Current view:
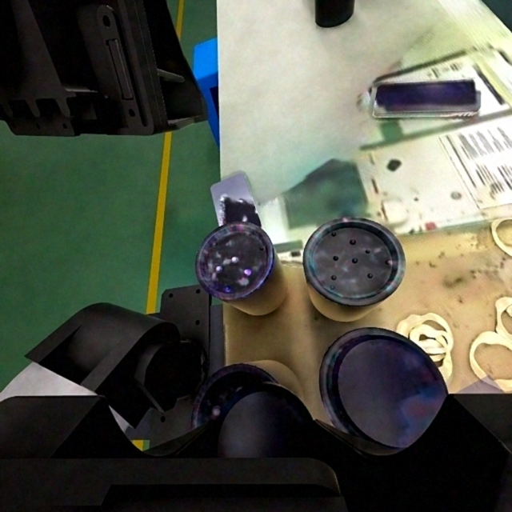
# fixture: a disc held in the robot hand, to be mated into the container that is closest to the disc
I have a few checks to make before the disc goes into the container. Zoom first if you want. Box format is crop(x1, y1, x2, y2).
crop(100, 222, 390, 512)
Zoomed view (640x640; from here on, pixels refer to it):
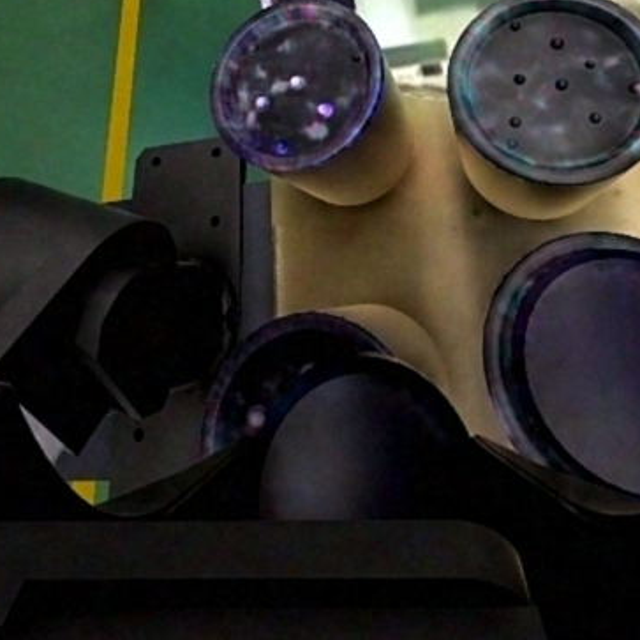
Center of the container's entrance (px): [307, 445]
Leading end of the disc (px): [363, 472]
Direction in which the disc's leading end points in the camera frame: [0.00, 0.40, 0.92]
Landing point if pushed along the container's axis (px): [369, 462]
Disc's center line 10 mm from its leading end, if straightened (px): [354, 485]

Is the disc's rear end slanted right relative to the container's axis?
Yes

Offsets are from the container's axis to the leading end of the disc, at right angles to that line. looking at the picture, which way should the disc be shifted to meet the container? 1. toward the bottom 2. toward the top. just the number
2

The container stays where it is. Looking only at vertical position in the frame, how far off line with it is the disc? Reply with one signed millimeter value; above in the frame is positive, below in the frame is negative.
-2.9 mm
